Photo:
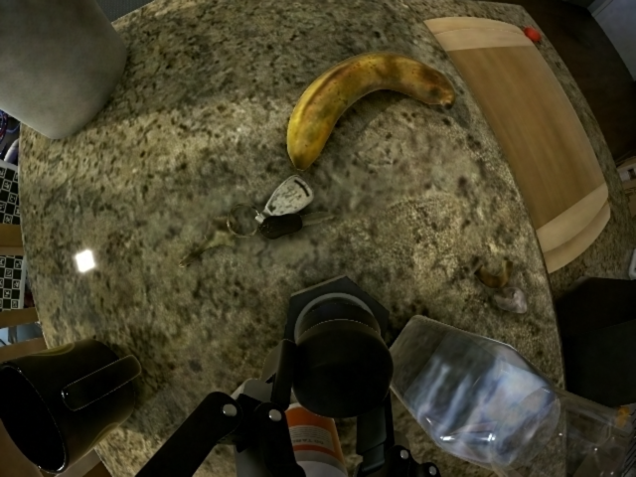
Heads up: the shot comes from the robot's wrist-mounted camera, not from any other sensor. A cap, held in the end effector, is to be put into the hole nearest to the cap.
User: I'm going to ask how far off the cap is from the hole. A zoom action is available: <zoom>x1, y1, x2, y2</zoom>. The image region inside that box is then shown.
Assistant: <zoom>230, 270, 390, 430</zoom>
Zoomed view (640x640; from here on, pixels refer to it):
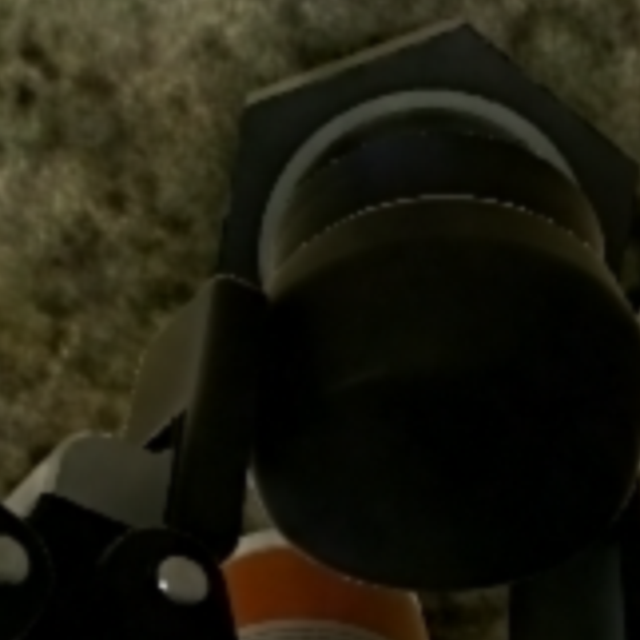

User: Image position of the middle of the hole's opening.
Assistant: [427, 254]

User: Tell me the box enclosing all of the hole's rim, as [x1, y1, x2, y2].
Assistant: [277, 107, 572, 394]

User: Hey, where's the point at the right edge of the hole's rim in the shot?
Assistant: [574, 249]

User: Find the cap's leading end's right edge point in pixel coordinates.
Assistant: [601, 270]

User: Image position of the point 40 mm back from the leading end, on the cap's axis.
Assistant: [446, 481]

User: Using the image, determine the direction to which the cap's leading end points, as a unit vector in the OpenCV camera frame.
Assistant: [0.03, -0.34, 0.94]

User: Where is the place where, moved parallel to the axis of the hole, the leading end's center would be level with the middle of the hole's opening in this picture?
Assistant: [416, 233]

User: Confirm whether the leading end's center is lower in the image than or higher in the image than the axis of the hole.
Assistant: higher

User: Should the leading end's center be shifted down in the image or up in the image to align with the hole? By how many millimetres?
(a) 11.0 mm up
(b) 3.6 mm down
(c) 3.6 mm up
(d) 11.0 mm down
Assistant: b

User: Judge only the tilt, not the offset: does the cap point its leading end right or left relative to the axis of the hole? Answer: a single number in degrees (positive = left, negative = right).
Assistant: -5

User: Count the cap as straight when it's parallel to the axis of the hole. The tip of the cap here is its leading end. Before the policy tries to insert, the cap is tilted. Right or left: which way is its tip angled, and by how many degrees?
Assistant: Right, 5 degrees

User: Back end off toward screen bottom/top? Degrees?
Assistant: Toward screen bottom, 26°

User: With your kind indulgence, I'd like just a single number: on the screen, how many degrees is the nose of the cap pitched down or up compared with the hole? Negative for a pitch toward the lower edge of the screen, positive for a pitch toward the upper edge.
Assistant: +26°
